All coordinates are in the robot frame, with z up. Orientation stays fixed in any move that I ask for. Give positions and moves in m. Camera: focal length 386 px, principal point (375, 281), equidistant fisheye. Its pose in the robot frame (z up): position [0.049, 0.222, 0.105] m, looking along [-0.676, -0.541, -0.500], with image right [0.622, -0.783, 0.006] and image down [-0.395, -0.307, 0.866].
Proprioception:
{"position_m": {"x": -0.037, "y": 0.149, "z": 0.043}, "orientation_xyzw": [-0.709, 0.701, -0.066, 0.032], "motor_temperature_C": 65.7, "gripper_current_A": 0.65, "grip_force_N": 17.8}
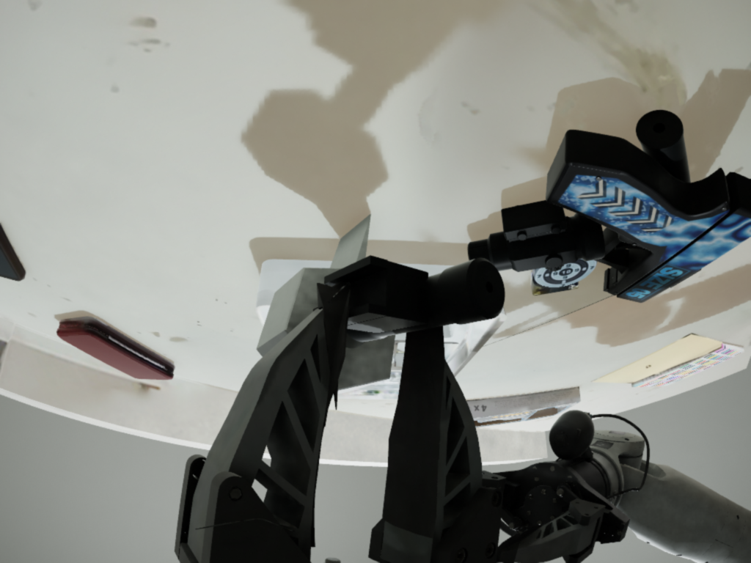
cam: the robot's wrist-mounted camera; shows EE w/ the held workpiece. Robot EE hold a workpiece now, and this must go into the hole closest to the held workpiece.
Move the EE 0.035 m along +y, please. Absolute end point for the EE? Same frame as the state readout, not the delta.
{"x": -0.037, "y": 0.184, "z": 0.043}

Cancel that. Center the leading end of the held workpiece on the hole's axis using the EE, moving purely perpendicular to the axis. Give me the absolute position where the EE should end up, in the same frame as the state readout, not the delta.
{"x": -0.037, "y": 0.147, "z": 0.041}
